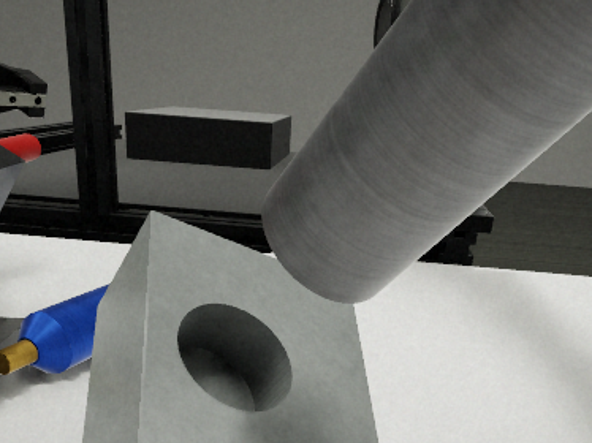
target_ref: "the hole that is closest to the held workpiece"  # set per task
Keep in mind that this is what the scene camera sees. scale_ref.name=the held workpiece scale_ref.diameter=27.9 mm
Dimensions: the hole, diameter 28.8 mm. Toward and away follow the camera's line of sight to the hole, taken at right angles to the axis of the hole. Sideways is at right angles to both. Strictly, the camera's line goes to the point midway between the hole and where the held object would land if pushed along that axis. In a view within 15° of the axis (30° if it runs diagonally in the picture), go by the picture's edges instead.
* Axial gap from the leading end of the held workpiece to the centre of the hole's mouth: 35.3 mm
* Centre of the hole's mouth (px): (237, 355)
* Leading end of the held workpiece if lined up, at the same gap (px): (326, 253)
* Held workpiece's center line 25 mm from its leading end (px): (405, 155)
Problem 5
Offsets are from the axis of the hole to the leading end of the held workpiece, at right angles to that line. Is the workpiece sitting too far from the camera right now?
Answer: Yes
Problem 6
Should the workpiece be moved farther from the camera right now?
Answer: No
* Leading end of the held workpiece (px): (323, 243)
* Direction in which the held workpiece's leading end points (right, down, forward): [-0.51, 0.41, 0.76]
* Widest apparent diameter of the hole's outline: 130 px
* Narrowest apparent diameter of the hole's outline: 89 px
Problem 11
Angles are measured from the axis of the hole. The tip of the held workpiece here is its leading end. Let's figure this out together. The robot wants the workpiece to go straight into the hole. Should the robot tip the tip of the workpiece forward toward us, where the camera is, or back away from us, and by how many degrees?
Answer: Forward toward us, 9 degrees.
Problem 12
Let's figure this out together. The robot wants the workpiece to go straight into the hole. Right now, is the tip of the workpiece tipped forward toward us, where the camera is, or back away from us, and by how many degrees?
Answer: Back away from us, 9 degrees.
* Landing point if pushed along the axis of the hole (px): (236, 346)
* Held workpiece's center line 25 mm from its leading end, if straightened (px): (408, 143)
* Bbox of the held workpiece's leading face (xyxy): [257, 182, 382, 307]
